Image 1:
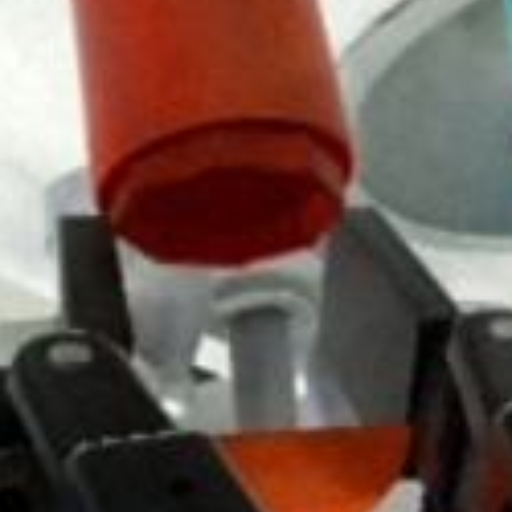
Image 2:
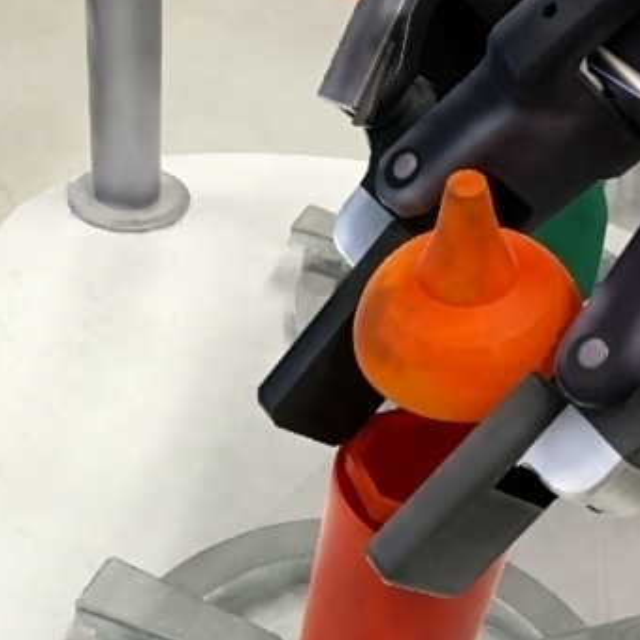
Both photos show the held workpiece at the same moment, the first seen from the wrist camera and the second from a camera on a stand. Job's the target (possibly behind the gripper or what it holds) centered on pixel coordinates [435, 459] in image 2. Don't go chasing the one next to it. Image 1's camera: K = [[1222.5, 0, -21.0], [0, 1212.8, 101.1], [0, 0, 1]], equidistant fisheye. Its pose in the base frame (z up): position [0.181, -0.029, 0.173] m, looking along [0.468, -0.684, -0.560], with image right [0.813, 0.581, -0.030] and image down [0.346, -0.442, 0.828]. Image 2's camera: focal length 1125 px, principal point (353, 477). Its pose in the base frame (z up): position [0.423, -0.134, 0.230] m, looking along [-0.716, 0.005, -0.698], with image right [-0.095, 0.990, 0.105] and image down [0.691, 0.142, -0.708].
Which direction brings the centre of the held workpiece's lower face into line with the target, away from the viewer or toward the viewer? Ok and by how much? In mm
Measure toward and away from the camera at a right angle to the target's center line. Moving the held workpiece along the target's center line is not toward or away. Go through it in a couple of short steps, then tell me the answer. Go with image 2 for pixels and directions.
Image 2: leading end at (469, 332), target at (435, 459)
Image 1: leading end at (259, 433), target at (228, 219)
Let g be the gap along the axis, d the offset away from image 2's camera, and s the offset to the right in image 2
s ≈ 1.0 mm
In image 2 it looks 19.9 mm out along the axis: 0.74 g + 0.68 d = 19.9
In image 1 it looks 25.3 mm out along the axis: 0.88 g - 0.38 d - 0.28 s = 25.3
Solving: g = 28.4 mm, d = -1.6 mm
So: 1.6 mm away

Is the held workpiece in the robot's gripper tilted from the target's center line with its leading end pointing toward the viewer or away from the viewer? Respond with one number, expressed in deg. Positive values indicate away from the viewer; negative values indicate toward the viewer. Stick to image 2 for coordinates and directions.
11

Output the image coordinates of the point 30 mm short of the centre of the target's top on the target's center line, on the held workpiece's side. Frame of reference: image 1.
(244, 446)

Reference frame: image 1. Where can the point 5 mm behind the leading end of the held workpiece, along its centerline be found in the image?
(259, 476)

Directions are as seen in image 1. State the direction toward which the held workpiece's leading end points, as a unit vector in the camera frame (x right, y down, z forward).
[0.01, -0.95, 0.32]

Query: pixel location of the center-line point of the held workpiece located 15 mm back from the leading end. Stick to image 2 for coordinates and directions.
(465, 258)

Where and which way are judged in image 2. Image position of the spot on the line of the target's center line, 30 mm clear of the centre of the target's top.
(465, 316)

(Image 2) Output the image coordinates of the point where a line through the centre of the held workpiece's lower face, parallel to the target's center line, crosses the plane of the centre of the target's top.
(439, 466)

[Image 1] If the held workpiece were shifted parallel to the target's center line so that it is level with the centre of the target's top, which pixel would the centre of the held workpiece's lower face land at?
(242, 220)

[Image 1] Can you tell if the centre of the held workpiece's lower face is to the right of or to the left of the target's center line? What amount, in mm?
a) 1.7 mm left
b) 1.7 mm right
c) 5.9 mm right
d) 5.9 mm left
b

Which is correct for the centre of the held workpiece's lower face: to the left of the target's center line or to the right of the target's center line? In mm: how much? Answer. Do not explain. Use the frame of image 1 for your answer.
1.7 mm right
